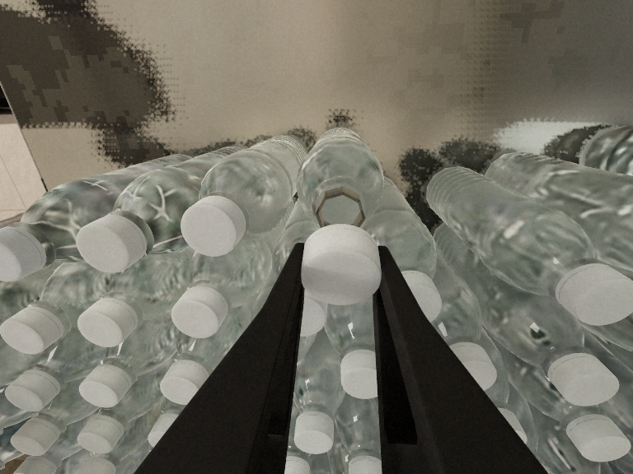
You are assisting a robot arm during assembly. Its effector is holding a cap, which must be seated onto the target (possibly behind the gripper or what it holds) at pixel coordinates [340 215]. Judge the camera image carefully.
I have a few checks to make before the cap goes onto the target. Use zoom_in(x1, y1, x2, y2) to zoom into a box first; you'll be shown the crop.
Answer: zoom_in(230, 120, 410, 300)
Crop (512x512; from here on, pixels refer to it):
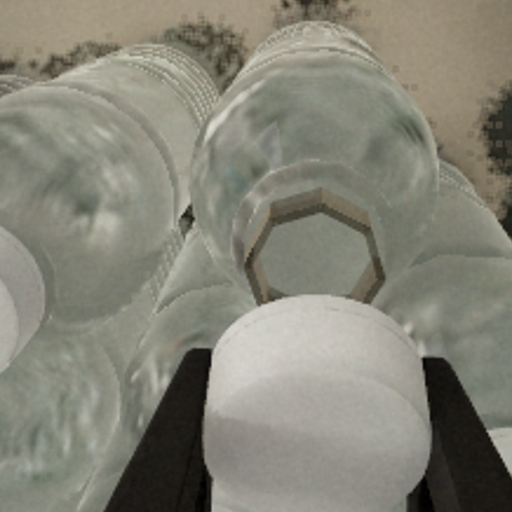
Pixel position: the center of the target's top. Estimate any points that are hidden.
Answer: (314, 272)
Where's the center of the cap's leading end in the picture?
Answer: (314, 378)
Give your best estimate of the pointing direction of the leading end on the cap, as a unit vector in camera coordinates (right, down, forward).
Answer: [0.06, -0.62, 0.78]
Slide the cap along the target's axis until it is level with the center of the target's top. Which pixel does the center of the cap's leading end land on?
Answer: (313, 302)
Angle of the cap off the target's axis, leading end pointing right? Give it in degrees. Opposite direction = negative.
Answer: 0.2
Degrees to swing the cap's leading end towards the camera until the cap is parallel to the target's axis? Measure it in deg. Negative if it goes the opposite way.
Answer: -14.0
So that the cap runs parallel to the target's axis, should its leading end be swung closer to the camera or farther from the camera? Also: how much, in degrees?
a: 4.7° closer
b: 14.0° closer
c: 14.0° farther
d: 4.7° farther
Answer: c
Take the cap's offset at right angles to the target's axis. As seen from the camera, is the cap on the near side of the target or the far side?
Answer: far
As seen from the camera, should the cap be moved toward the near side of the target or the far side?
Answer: near
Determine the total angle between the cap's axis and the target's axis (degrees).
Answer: 14.0°
